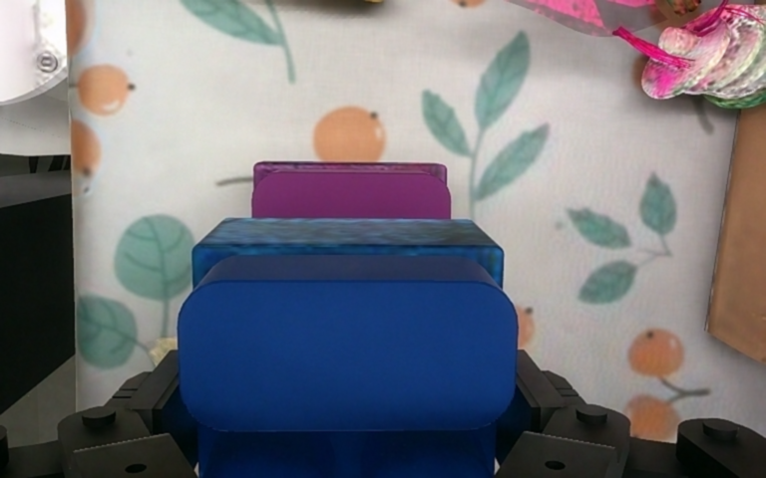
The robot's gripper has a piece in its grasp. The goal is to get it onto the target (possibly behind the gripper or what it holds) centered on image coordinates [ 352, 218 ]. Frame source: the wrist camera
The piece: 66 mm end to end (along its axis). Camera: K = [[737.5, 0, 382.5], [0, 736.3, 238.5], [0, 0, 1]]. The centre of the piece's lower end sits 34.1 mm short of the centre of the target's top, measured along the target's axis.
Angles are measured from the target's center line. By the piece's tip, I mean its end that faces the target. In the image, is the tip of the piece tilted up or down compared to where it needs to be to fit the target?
up
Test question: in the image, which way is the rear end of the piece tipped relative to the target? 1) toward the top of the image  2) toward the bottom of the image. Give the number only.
2
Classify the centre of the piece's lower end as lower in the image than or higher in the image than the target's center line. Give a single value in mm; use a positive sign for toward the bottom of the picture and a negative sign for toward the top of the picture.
27
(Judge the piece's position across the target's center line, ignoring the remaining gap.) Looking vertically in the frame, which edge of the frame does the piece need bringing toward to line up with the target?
The top edge
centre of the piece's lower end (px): (348, 340)
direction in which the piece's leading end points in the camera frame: [-0.05, -0.18, 0.98]
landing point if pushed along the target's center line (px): (346, 309)
